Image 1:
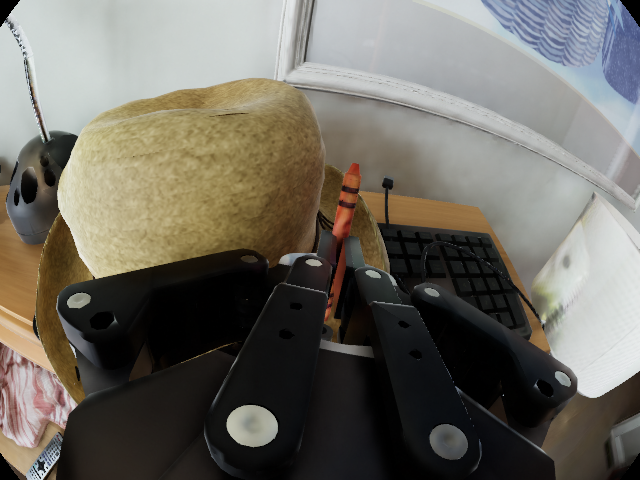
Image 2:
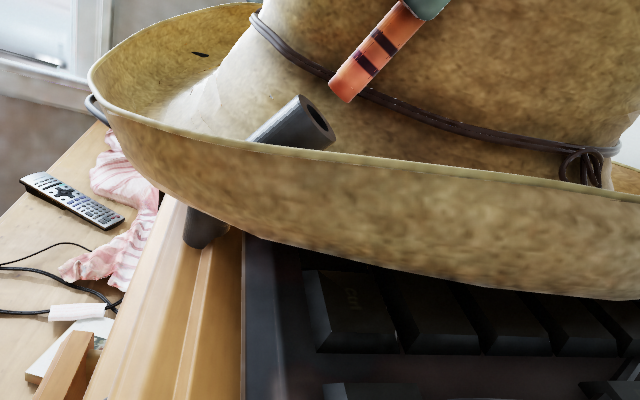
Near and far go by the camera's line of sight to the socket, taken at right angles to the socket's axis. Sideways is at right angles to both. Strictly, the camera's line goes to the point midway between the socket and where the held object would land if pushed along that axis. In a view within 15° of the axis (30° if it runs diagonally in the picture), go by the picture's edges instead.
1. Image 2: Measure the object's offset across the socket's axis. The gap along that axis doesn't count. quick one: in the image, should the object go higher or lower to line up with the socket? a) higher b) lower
b
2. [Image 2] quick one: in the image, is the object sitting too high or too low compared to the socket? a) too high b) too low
a
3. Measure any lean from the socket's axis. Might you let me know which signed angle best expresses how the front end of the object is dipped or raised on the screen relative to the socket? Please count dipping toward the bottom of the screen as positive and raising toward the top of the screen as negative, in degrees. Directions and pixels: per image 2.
+8.2°
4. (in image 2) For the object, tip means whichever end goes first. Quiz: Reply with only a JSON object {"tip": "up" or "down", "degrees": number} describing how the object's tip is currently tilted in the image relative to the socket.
{"tip": "down", "degrees": 8.2}
